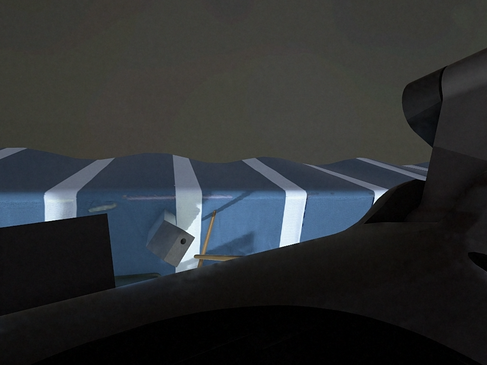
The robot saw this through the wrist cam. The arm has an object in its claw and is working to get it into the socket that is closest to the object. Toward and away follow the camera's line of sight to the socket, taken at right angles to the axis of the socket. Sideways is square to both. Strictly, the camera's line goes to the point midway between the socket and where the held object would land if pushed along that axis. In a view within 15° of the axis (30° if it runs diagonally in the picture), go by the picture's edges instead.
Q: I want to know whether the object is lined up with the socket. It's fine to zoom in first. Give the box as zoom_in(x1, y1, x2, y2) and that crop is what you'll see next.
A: zoom_in(130, 220, 230, 320)
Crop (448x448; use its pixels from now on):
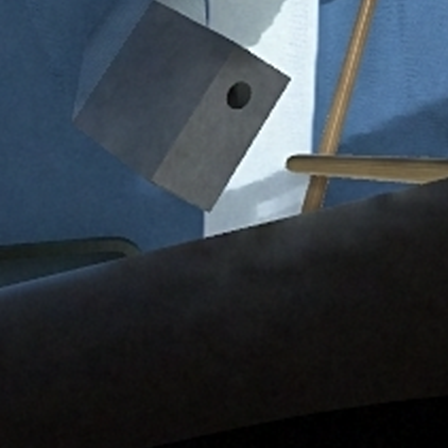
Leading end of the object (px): (289, 163)
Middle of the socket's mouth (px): (239, 95)
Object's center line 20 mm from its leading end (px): (349, 166)
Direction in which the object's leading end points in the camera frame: [-0.70, 0.15, 0.70]
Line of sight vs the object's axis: 35 deg
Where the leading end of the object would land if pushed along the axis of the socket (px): (263, 147)
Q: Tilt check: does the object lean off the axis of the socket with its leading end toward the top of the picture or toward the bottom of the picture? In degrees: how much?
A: 16 deg down
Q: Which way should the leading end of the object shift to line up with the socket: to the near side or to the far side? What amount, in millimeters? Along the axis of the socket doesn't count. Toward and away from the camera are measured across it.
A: 12.6 mm to the near side
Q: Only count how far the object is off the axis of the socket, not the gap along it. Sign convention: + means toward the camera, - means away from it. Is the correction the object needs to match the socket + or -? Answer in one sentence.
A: The correction is +.
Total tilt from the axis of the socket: 17 deg
